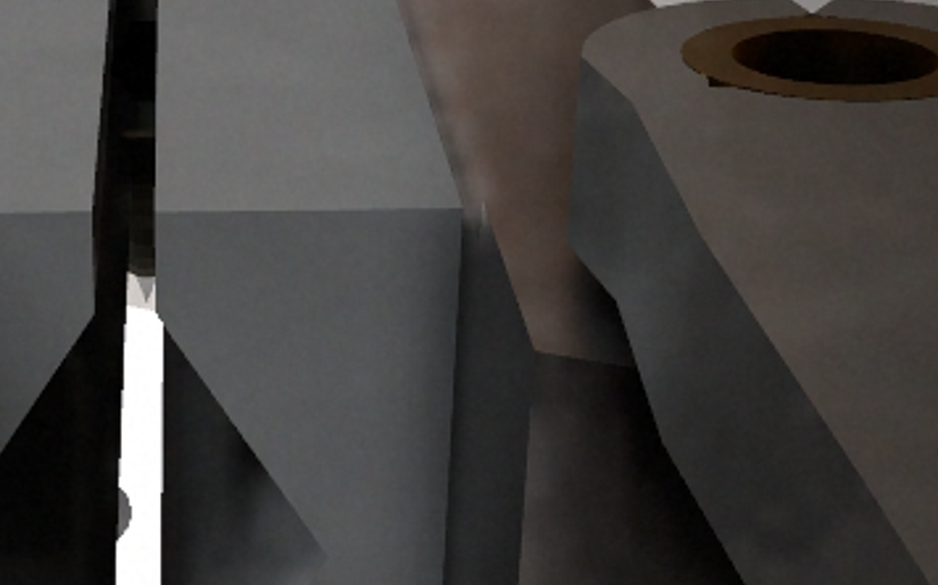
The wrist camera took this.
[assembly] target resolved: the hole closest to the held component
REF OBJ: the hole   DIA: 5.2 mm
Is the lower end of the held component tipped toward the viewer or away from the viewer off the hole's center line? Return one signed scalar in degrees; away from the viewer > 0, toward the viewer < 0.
3

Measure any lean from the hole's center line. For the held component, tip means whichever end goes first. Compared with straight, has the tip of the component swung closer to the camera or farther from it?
farther

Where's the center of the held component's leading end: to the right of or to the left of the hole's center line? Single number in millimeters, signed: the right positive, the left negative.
3.9

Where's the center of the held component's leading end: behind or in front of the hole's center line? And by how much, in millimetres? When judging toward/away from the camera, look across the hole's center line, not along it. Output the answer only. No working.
0.2 mm behind
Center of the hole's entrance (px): (94, 512)
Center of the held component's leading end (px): (147, 303)
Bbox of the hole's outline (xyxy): [56, 478, 132, 547]
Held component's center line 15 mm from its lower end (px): (144, 181)
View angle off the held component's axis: 24°
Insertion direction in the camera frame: [0.05, 0.37, 0.93]
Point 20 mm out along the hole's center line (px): (84, 384)
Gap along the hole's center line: 29.6 mm
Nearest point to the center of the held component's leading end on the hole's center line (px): (78, 310)
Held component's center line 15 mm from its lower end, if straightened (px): (144, 166)
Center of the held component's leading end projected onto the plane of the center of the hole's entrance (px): (151, 506)
